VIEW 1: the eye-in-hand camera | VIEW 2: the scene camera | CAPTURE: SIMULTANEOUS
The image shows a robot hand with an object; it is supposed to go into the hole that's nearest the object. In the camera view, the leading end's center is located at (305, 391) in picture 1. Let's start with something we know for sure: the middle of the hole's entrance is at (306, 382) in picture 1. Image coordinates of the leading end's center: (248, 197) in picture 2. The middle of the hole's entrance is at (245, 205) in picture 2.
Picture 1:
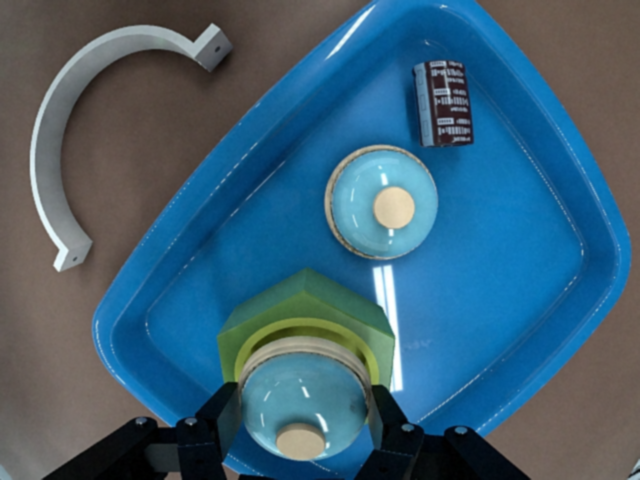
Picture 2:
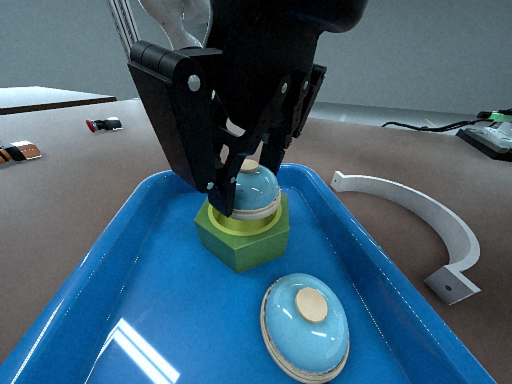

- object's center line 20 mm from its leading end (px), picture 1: (302, 416)
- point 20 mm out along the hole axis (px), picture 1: (304, 405)
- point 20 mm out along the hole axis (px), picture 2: (244, 191)
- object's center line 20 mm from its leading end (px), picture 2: (247, 181)
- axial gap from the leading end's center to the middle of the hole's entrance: 14.1 mm
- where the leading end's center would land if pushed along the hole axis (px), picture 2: (248, 207)
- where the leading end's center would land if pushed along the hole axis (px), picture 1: (306, 375)

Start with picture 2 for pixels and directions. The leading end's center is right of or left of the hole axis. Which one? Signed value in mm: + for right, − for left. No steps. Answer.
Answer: +3.3

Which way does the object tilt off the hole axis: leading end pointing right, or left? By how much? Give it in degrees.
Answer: 0°

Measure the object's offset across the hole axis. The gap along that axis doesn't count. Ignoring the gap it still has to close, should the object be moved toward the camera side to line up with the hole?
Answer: No

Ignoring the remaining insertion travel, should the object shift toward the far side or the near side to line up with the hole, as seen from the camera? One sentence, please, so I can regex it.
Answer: It should shift toward the far side.
